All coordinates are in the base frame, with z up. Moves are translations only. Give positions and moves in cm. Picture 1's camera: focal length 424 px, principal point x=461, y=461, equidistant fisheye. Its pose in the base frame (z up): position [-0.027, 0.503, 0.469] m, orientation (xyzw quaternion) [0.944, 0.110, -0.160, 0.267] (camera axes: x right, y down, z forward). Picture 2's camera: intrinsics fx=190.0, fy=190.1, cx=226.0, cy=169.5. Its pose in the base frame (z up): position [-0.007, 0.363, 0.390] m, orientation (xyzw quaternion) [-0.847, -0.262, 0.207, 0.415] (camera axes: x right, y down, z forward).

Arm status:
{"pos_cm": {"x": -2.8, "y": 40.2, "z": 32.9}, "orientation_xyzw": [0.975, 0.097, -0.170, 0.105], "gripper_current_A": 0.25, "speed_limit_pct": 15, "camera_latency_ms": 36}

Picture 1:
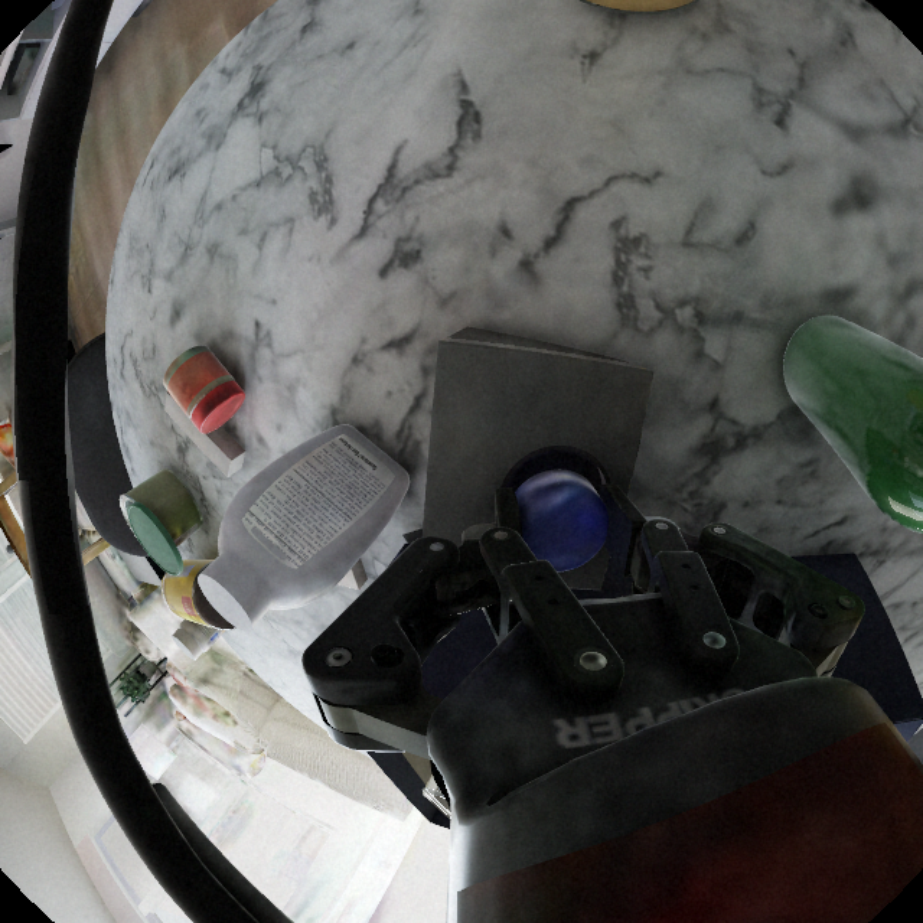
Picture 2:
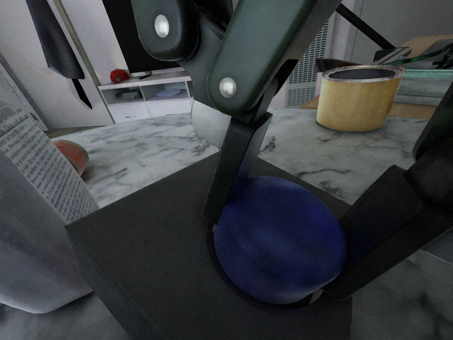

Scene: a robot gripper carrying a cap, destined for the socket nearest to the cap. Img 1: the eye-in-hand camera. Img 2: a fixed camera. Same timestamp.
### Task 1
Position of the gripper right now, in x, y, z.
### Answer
{"x": -2.8, "y": 40.2, "z": 32.9}
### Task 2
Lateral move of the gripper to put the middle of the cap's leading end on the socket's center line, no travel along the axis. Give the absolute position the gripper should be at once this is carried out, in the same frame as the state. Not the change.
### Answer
{"x": -2.8, "y": 40.6, "z": 32.8}
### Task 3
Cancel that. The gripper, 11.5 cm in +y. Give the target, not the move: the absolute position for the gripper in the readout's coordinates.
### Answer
{"x": -2.8, "y": 51.7, "z": 32.9}
